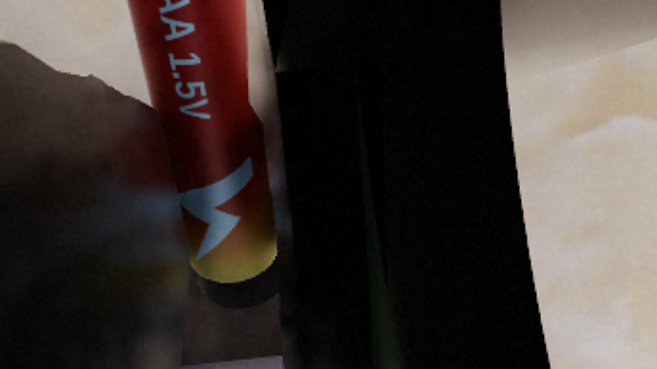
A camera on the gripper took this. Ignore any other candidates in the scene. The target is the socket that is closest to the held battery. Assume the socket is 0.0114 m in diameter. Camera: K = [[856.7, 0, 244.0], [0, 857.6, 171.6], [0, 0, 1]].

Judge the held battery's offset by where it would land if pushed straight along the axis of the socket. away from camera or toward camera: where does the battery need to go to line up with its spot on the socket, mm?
away from camera, 1.7 mm
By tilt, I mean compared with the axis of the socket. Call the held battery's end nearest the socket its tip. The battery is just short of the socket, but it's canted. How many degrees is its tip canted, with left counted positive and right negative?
+8°
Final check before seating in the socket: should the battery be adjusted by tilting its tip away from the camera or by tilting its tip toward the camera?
It should be adjusted by tilting its tip 2° away from the camera.
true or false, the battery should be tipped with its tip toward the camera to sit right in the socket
false
